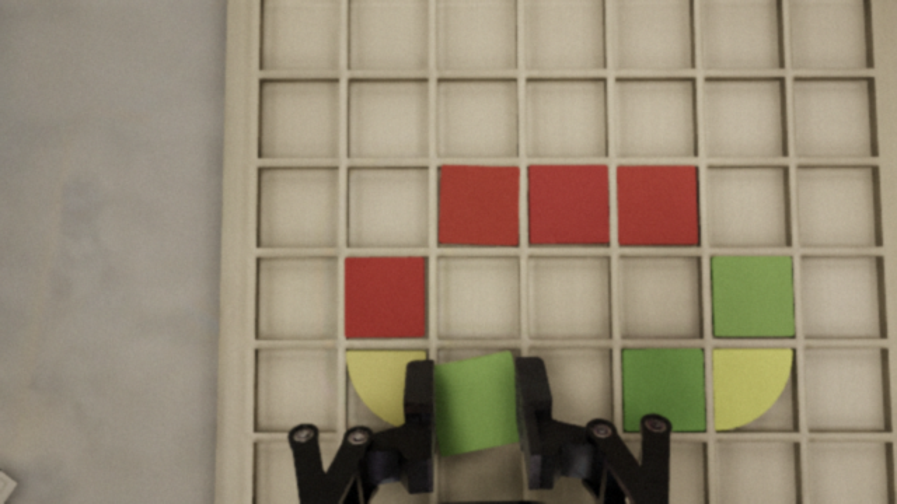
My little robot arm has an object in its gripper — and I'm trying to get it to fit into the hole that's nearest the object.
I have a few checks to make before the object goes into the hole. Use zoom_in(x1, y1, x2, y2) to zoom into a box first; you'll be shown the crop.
zoom_in(370, 270, 570, 470)
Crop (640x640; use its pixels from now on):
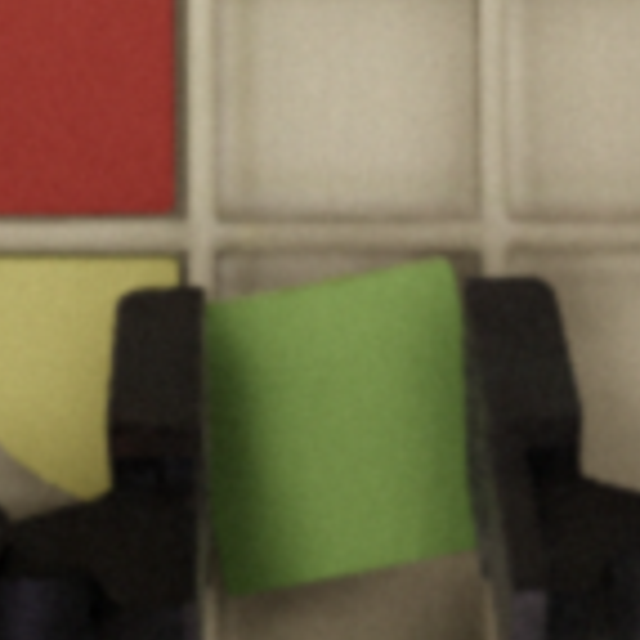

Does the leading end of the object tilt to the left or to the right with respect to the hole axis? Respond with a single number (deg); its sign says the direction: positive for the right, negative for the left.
0.2

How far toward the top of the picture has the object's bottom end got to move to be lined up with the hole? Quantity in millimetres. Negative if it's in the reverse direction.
0.9

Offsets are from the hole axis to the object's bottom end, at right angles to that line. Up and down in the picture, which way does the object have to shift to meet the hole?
Up

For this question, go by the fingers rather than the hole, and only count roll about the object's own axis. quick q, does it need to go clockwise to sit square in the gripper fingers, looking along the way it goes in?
yes

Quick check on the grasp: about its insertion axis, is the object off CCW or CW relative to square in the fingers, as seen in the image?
CCW

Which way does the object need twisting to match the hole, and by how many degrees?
Clockwise, 11.2°

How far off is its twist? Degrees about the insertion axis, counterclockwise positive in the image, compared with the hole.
+11.2
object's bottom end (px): (338, 420)
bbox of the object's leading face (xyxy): [173, 254, 504, 587]
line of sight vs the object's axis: 11.6 degrees
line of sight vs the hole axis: 9.4 degrees
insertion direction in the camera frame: [0.00, 0.06, 1.00]
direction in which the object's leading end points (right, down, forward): [0.01, 0.04, 1.00]

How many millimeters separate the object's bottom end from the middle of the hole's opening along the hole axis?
Can't tell exactly from nearly end-on: about 11 to 32 mm. A side view would settle it.
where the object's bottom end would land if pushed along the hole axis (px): (332, 393)
